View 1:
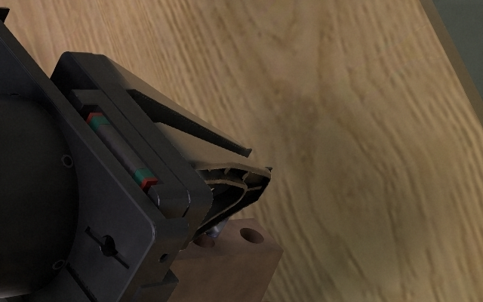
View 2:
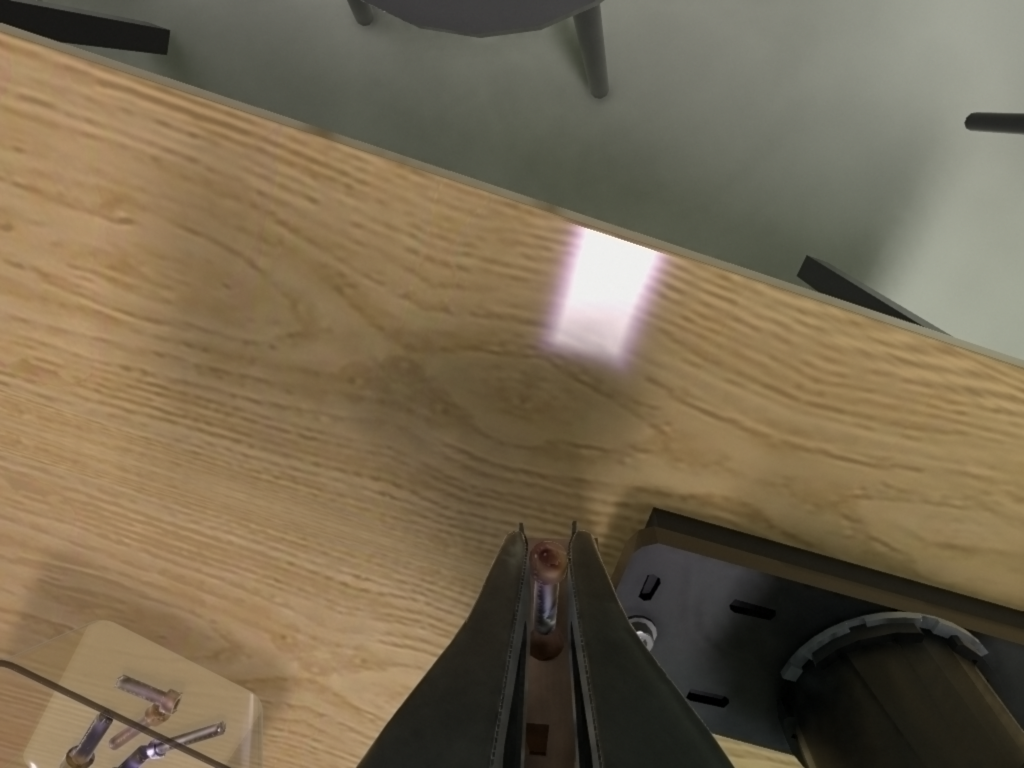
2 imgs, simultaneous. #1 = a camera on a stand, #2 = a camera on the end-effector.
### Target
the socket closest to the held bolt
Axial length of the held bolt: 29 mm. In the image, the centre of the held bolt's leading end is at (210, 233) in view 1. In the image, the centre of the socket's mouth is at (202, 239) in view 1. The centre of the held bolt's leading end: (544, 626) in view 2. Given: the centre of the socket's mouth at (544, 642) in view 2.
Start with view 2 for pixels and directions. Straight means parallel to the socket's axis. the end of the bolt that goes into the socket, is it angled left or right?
left
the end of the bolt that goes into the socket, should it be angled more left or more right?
right
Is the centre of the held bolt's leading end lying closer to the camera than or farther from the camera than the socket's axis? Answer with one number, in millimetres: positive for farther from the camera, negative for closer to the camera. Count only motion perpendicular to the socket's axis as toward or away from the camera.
+3.0
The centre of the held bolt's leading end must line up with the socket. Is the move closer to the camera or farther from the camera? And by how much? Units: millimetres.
Closer, 3.0 mm
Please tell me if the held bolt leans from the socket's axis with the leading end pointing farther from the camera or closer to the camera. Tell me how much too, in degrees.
Farther, 2 degrees
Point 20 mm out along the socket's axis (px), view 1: (221, 194)
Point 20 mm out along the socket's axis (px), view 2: (533, 595)
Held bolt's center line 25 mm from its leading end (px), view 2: (547, 565)
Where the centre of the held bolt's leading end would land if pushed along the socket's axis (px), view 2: (545, 631)
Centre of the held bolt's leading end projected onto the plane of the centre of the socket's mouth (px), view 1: (208, 238)
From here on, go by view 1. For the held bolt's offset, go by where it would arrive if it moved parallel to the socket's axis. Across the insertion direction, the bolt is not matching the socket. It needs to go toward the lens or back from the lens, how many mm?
Toward the lens, 2.4 mm.
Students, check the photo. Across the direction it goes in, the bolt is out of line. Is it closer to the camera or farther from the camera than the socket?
Farther
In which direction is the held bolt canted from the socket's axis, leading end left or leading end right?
Left
